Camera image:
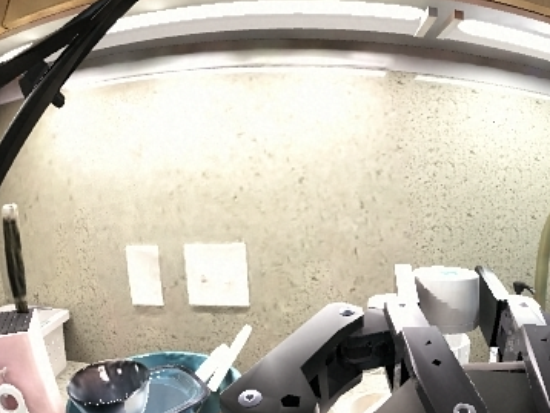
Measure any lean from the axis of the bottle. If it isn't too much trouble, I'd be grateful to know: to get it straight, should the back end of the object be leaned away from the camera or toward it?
Toward

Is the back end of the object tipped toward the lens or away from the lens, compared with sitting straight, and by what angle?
Away from the lens, 2°

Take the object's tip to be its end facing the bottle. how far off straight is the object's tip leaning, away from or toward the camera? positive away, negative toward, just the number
-2°
